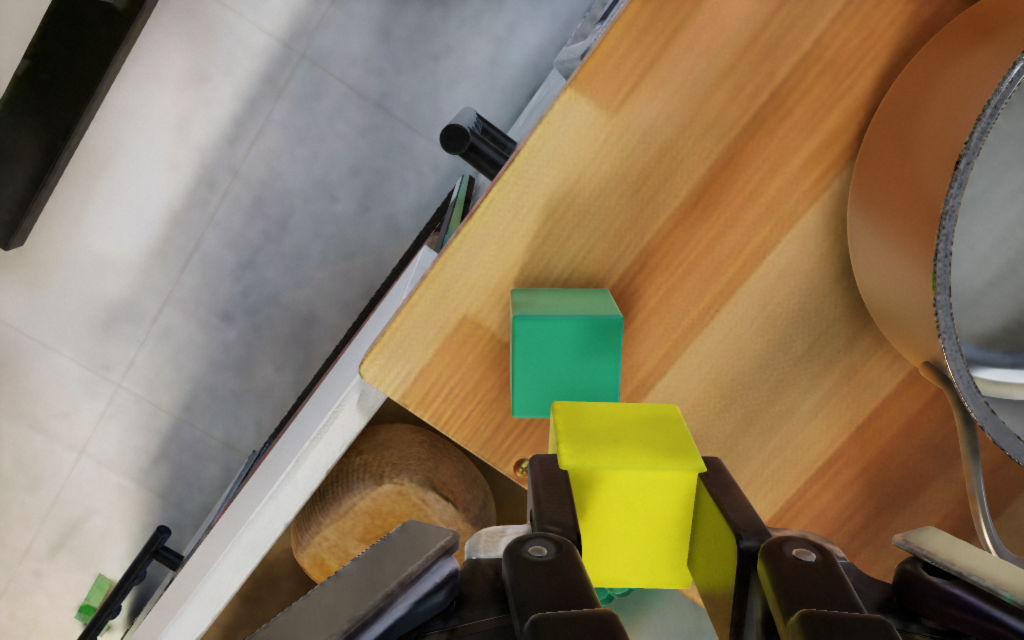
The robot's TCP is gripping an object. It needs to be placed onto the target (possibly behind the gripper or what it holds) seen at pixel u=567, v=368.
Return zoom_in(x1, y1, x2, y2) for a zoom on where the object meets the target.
zoom_in(460, 200, 830, 570)
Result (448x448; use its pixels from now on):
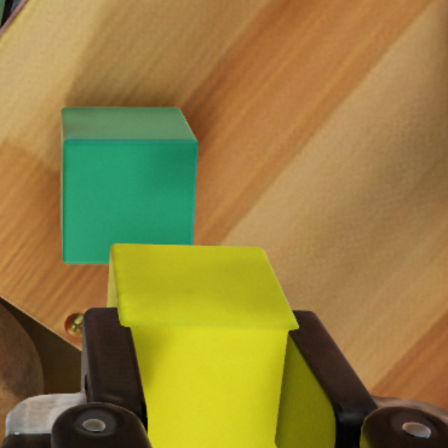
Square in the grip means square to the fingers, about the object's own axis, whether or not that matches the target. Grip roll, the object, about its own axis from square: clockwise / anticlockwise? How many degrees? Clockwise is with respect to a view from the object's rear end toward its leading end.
0 degrees
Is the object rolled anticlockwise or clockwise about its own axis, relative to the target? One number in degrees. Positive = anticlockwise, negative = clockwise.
-1
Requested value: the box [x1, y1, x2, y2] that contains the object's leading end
[102, 241, 264, 376]
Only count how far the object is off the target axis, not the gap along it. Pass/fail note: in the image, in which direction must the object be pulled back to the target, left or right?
Left
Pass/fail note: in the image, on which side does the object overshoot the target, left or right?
Right
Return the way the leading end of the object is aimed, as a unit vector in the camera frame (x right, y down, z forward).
[-0.01, -0.35, 0.94]
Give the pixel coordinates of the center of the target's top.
(129,204)
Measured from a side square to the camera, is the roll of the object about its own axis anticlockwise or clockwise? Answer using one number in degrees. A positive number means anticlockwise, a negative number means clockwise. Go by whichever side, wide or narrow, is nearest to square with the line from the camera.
-17
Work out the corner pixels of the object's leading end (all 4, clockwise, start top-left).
(110,241), (264,245), (248,376), (102,373)
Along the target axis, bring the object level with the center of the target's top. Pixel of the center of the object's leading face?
(163,252)
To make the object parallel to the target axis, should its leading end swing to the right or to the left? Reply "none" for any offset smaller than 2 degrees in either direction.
none
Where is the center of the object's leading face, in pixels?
(181,310)
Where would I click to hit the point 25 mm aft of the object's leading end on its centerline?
(200,385)
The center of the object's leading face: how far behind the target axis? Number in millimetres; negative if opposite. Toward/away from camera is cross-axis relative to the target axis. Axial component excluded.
13.1
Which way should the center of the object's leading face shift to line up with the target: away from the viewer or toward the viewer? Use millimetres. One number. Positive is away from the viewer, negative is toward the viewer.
-13.1
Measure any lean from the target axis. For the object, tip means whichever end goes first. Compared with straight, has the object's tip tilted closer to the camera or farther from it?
Closer to the camera.
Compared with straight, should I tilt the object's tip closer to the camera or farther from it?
Farther from the camera.
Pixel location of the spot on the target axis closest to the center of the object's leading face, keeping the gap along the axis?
(143,256)
